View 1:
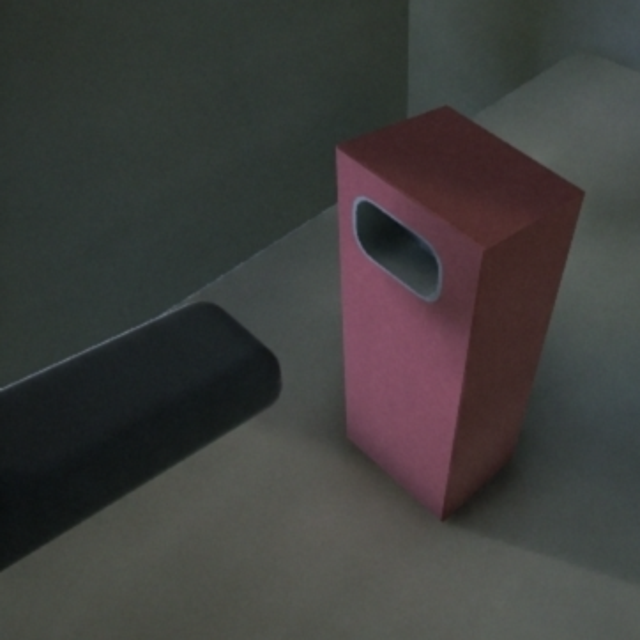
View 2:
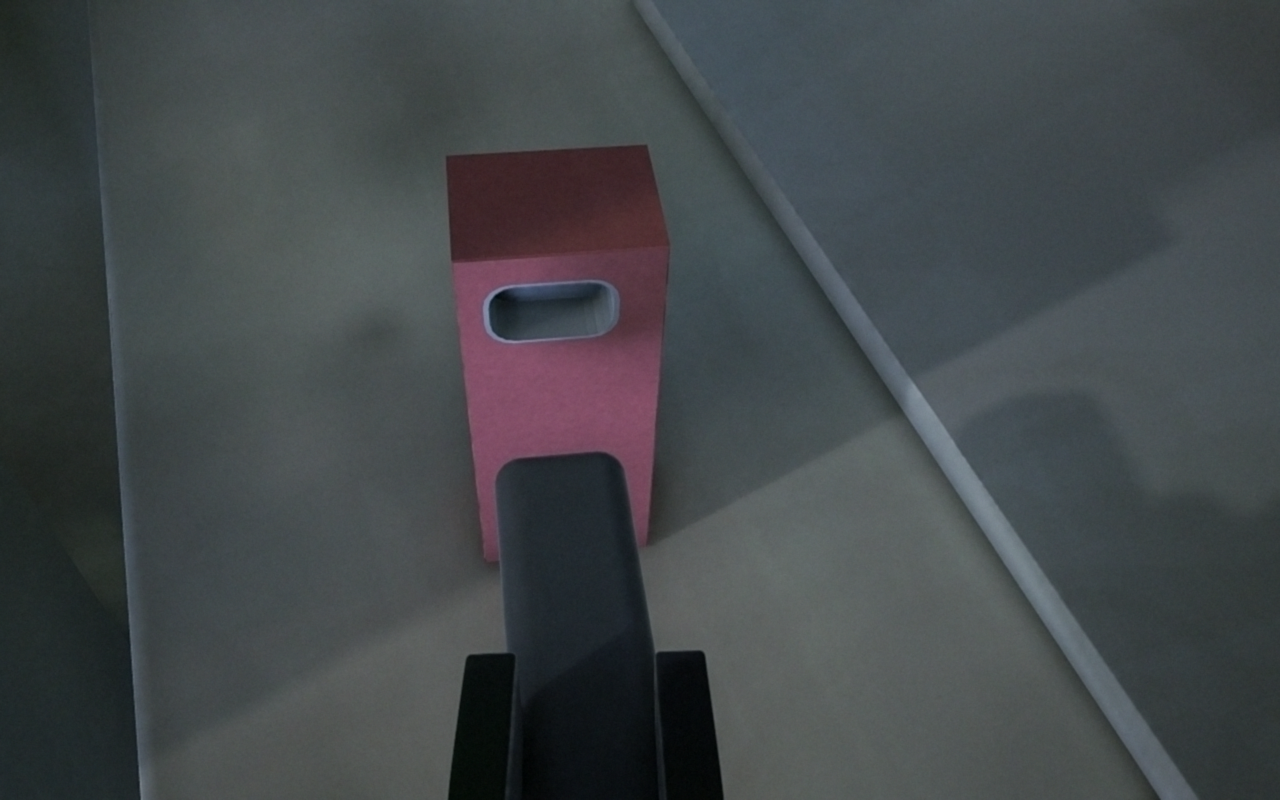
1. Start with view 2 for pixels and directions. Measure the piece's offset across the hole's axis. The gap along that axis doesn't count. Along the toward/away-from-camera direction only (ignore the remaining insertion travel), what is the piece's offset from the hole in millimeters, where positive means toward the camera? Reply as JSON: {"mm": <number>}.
{"mm": -7}

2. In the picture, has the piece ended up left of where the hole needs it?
Yes

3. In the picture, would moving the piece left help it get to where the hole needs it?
No
